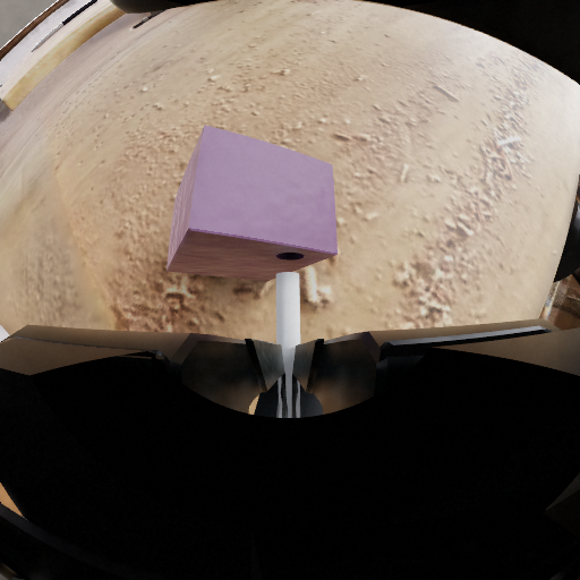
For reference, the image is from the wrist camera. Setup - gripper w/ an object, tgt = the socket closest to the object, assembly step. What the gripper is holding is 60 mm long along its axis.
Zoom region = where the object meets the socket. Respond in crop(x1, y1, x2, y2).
crop(190, 240, 350, 400)
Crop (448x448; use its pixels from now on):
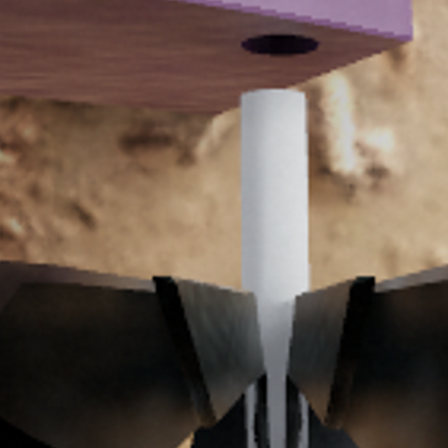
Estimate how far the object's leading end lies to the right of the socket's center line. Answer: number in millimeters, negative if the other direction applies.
-1
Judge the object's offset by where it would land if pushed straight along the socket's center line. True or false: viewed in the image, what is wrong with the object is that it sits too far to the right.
False
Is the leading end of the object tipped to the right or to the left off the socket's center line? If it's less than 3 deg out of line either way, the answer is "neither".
neither
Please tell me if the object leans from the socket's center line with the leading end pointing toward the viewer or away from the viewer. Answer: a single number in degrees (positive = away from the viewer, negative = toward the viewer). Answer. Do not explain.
1
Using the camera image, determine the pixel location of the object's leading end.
[272, 96]
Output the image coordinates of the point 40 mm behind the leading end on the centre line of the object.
[277, 433]
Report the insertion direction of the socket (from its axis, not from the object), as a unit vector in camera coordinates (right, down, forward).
[0.00, -0.99, 0.16]
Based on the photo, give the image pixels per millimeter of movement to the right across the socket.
8.5
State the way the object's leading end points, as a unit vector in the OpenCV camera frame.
[-0.01, -0.98, 0.17]
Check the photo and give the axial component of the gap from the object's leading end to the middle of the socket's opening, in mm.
6 mm
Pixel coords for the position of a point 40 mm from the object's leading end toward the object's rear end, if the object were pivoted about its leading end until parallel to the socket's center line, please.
[272, 432]
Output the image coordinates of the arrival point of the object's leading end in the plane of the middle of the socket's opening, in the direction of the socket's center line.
[273, 52]
